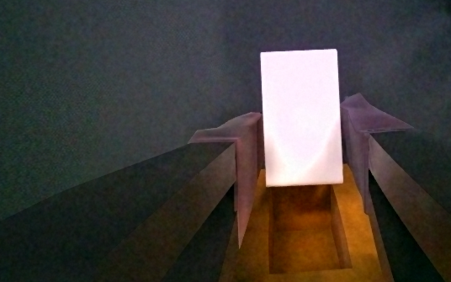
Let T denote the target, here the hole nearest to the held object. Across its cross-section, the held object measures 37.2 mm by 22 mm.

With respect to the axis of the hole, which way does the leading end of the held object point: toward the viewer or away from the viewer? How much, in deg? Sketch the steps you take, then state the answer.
If it were straight, the held object would be seen about 55° from end-on
It's seen about 77° from end-on
Its back end leans 77 - 55 = 22° away from the viewer, so its leading end points toward the viewer
Answer: 22° toward
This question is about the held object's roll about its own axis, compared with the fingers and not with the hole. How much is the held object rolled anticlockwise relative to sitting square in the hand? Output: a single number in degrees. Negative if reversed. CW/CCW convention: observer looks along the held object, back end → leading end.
4
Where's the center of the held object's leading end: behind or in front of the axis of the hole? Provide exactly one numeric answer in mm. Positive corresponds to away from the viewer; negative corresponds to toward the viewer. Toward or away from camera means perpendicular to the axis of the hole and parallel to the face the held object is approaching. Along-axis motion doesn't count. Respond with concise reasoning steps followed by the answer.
Leading end at (302, 171), hole at (305, 219)
Gap along the axis ≈ 11.7 mm
Pushed straight in, it lands at (303, 200)
Its miss has a component of 18.8 px away from the viewer
Scale that way ≈ 2.14 px/mm
Offset = 18.8 / 2.14 = 8.8 mm
Answer: 8.8
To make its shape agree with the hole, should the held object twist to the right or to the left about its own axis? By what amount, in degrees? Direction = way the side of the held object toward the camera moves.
1° right
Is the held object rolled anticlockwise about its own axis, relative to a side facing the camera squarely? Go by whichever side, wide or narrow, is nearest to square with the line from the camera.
Yes
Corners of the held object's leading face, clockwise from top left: (272, 160), (328, 158), (343, 185), (265, 188)
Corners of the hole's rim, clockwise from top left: (269, 183), (331, 179), (354, 268), (267, 274)
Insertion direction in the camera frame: [0.05, 0.94, 0.34]
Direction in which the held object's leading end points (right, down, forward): [0.04, 1.00, -0.03]
